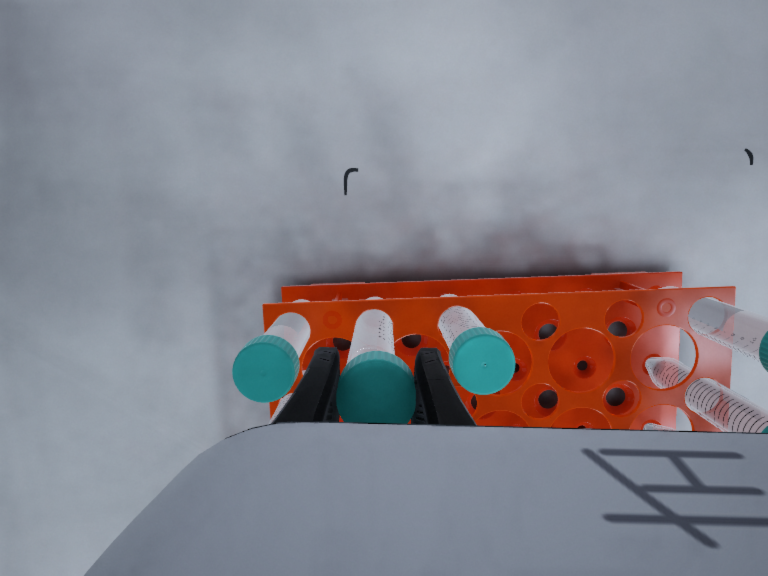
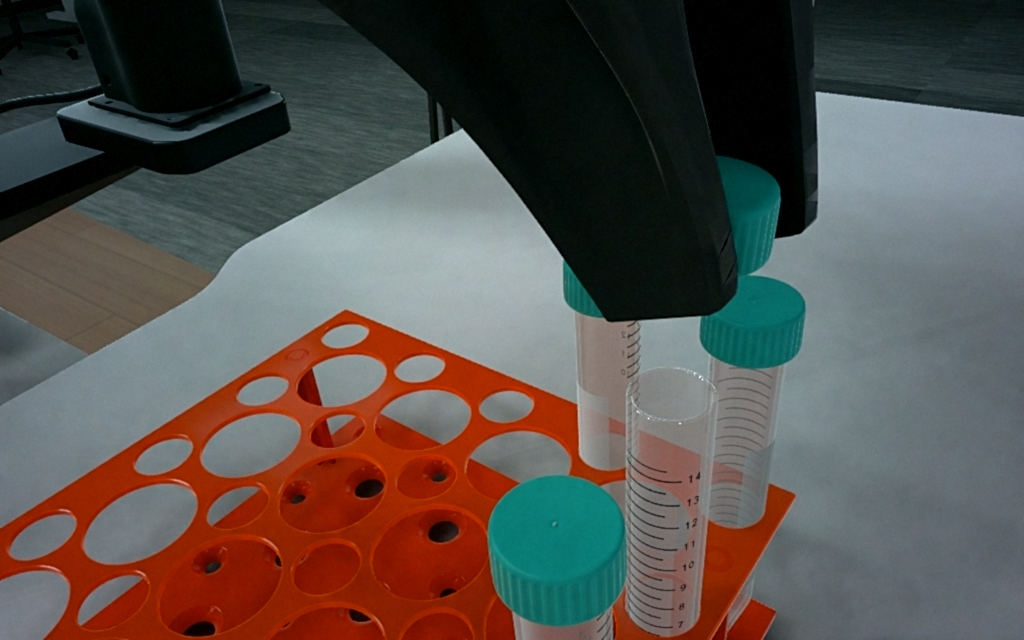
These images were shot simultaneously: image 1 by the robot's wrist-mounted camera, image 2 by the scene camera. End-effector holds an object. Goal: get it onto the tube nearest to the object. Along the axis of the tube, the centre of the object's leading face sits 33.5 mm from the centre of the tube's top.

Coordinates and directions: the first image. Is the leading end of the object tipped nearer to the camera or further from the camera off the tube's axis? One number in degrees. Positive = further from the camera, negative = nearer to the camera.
+3
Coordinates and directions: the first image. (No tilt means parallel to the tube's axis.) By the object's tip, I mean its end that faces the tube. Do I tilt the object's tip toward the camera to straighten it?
Yes.
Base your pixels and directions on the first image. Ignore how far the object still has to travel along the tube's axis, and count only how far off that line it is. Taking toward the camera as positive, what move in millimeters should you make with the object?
-5 mm
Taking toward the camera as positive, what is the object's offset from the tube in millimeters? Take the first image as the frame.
5 mm
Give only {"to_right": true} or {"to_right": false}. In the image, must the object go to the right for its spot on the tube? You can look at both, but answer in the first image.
{"to_right": false}
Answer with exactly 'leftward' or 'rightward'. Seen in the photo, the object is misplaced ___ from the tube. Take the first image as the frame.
rightward
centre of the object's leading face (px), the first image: (376, 388)
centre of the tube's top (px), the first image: (370, 369)
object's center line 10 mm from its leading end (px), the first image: (376, 399)
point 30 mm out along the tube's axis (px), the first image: (368, 400)
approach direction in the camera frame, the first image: [0.00, -0.16, 0.99]
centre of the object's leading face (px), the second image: (699, 244)
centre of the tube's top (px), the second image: (671, 394)
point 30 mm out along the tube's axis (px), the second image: (678, 250)
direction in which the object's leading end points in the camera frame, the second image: [0.03, 0.81, 0.58]
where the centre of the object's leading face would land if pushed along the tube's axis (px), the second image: (688, 410)
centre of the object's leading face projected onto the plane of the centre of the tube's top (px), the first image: (377, 355)
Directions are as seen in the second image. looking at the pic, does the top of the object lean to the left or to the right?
right
